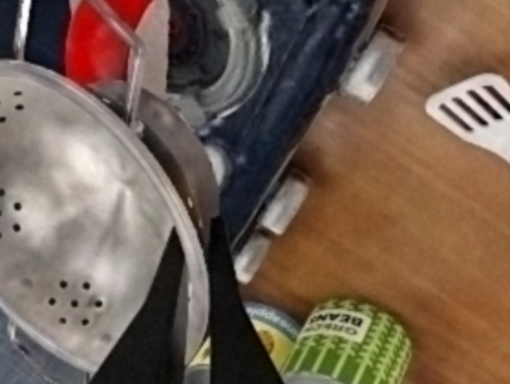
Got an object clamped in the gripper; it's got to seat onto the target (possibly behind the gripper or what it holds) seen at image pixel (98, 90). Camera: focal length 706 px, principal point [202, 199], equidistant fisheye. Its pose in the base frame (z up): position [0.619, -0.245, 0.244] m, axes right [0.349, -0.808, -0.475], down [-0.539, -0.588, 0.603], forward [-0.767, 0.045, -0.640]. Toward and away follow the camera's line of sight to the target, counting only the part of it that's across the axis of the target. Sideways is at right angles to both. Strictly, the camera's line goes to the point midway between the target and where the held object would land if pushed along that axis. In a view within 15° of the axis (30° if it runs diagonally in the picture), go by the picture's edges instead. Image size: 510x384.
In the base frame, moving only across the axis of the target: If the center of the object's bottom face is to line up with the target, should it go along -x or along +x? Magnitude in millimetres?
5 mm -x

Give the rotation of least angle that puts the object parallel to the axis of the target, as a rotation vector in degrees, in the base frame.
[7, -6, 0]

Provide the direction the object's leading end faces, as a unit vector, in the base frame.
[-0.11, -0.12, -0.99]

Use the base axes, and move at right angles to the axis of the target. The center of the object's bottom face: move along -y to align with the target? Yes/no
No

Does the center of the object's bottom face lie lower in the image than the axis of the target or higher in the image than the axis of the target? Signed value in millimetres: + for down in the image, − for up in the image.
27

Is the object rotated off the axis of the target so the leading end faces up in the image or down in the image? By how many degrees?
8.2° down

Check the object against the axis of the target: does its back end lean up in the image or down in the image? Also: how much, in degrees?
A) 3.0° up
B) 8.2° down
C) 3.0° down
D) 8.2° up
D

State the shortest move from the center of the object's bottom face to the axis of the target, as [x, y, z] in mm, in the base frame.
[-5.2, 29.4, 0.0]

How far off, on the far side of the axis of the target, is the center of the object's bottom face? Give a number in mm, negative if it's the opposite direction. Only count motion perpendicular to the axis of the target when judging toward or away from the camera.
-13

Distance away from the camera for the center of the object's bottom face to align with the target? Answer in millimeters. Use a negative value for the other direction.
13
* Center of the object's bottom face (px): [134, 174]
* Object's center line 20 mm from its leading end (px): [92, 206]
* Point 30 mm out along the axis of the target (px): [42, 140]
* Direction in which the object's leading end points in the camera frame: [0.53, -0.47, 0.71]
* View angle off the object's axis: 48.0°
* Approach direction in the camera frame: [0.48, -0.60, 0.64]
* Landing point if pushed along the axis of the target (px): [174, 131]
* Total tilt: 9.2°
